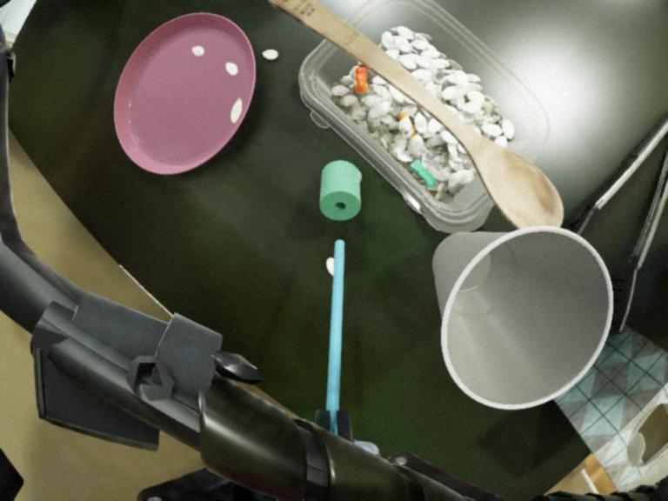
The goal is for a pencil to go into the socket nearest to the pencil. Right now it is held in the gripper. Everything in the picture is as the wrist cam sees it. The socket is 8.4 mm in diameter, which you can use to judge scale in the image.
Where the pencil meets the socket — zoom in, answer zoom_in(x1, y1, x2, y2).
zoom_in(270, 170, 390, 290)
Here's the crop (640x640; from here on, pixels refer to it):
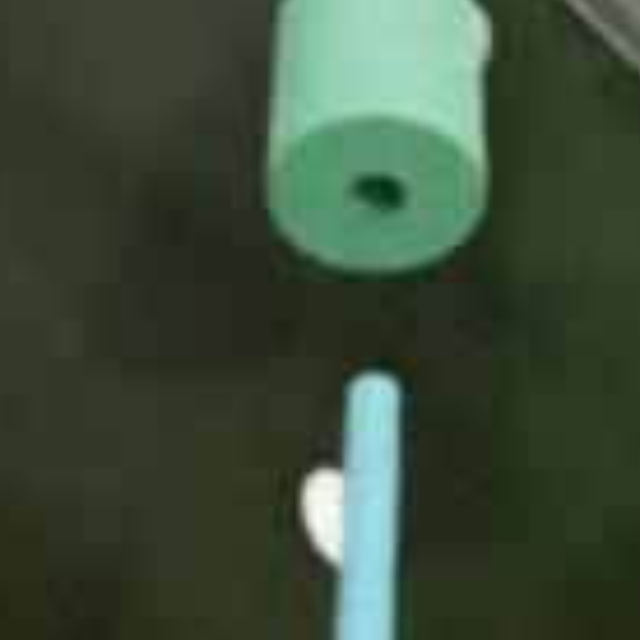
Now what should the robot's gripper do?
Move the pencil 6.1 mm nearer to the camera. Then push it straight in.
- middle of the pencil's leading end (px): [374, 387]
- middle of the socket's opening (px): [376, 196]
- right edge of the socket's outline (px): [405, 196]
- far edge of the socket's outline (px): [375, 217]
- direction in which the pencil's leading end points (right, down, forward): [0.04, -0.78, 0.62]
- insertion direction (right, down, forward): [0.02, -0.77, 0.63]
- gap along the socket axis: 30.5 mm
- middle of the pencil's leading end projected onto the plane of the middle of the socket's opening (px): [375, 227]
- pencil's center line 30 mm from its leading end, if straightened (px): [372, 571]
